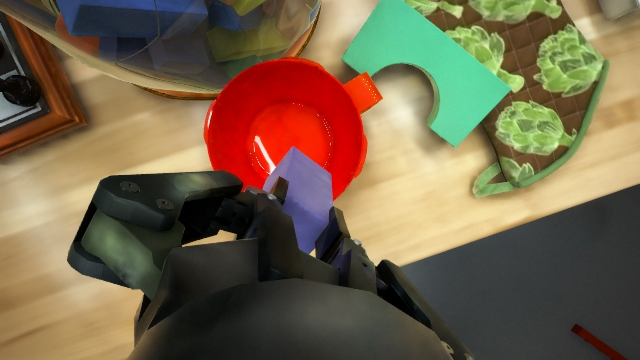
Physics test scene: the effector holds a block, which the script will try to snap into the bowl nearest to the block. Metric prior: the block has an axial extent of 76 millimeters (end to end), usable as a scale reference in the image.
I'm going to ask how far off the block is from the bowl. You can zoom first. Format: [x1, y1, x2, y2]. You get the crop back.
[170, 0, 520, 350]
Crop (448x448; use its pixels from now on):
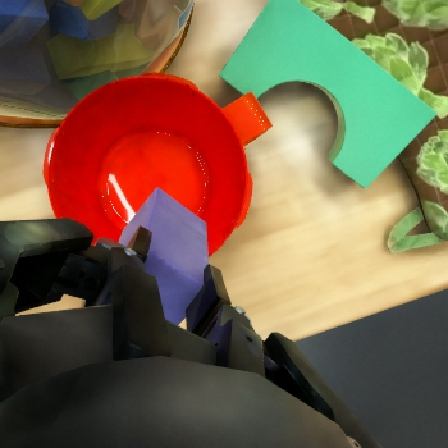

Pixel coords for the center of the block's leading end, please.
(164, 226)

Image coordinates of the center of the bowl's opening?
(148, 177)

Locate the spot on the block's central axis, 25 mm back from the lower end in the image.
(160, 245)

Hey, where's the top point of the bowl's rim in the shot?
(147, 77)

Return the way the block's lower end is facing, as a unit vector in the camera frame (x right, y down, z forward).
[0.02, -0.42, 0.91]

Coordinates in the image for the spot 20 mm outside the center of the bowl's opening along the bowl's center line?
(146, 175)

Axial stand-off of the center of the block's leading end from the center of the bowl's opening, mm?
Unclear from nearly end-on: probably 22 to 51 mm. A side view would settle it.

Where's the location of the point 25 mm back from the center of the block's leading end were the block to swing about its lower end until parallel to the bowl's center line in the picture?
(163, 228)

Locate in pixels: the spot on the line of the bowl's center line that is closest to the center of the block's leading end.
(144, 173)

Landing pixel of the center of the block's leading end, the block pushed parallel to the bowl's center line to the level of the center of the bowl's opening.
(165, 224)

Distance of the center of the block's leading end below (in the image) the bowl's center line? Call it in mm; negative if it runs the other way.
31.7

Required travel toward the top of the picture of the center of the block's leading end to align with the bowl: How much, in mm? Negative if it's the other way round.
31.7

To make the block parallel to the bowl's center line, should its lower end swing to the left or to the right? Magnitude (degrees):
4 degrees left

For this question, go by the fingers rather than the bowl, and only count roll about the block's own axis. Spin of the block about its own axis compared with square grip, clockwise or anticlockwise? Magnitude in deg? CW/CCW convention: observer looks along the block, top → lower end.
7 degrees clockwise

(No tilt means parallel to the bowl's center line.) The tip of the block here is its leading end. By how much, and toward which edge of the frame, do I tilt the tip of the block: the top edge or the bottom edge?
22° toward the bottom edge

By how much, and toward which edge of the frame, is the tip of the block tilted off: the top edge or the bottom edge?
22° toward the top edge

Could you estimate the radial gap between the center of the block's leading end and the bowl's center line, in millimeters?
33.8
